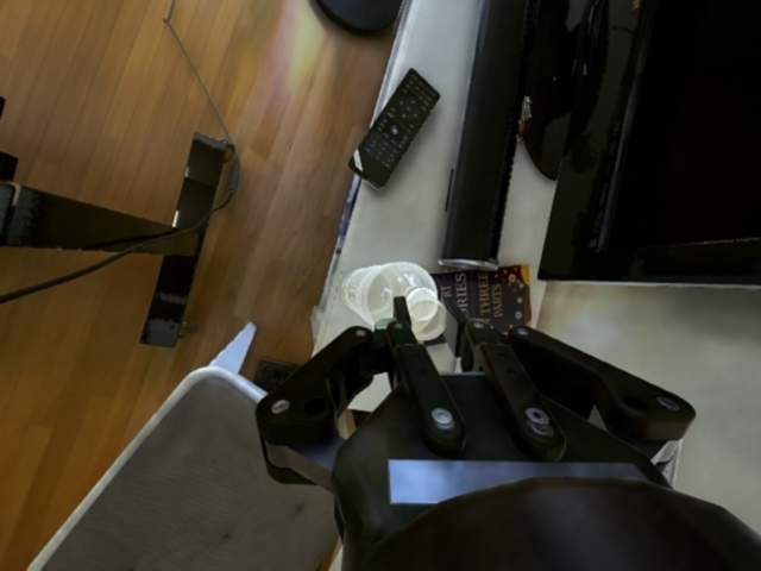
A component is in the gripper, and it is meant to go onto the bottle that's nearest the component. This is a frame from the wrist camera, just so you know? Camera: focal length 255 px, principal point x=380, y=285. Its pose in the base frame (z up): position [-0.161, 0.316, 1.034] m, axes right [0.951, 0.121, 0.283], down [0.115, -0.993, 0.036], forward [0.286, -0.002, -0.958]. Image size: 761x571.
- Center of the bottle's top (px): x=424, y=304
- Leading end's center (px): x=422, y=314
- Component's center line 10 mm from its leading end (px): x=425, y=319
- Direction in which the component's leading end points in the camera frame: [-0.02, -0.18, 0.98]
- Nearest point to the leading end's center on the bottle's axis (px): x=429, y=305
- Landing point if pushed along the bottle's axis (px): x=417, y=313
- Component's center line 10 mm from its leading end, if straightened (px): x=429, y=317

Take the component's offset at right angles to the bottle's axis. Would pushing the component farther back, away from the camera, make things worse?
No

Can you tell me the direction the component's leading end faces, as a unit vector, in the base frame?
[0.24, 0.17, -0.95]

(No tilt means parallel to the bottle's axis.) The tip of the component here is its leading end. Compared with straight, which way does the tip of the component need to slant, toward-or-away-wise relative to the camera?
Toward the camera

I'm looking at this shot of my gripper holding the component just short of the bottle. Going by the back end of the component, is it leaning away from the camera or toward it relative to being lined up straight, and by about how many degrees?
Toward the camera, 12°

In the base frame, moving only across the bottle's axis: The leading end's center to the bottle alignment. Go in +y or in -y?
+y

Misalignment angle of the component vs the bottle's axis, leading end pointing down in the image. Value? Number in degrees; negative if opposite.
-12

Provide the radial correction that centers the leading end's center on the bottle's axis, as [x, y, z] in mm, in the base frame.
[4.4, 6.3, 0.0]
